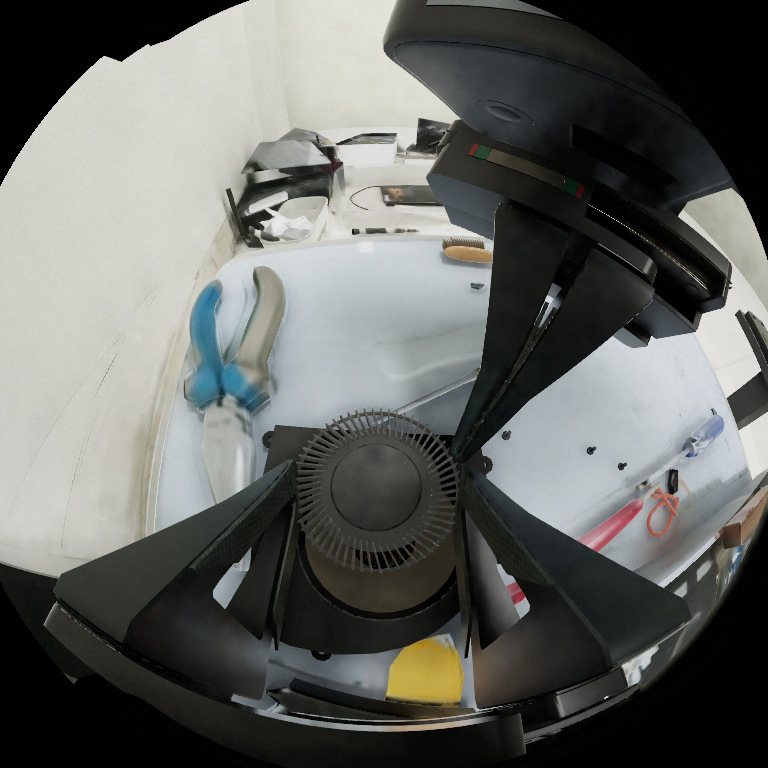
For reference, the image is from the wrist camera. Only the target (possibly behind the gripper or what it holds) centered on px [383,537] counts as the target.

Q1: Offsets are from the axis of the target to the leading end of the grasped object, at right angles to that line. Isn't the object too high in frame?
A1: Yes
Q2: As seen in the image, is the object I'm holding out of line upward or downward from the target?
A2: upward
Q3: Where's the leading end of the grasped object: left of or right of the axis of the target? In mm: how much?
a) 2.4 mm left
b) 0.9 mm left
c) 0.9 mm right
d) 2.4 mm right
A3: a
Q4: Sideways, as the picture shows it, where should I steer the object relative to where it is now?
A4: Further right
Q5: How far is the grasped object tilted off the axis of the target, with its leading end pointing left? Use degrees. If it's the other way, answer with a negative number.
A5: 0
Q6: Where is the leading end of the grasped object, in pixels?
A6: (376, 488)
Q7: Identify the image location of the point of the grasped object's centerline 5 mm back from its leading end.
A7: (376, 486)
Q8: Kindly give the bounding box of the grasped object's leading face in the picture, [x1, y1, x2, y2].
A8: [294, 412, 459, 572]
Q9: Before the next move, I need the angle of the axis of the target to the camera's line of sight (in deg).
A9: 0°
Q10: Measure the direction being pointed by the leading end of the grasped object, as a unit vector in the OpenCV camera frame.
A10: [-0.01, 0.50, 0.87]
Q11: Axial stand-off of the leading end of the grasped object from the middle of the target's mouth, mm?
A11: Can't tell exactly when looking along the axis: about 0 to 8 mm. A side view would help.
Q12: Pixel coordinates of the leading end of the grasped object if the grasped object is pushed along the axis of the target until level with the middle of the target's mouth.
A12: (376, 489)
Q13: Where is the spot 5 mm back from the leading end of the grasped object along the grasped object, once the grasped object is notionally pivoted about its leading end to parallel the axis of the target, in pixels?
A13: (376, 486)
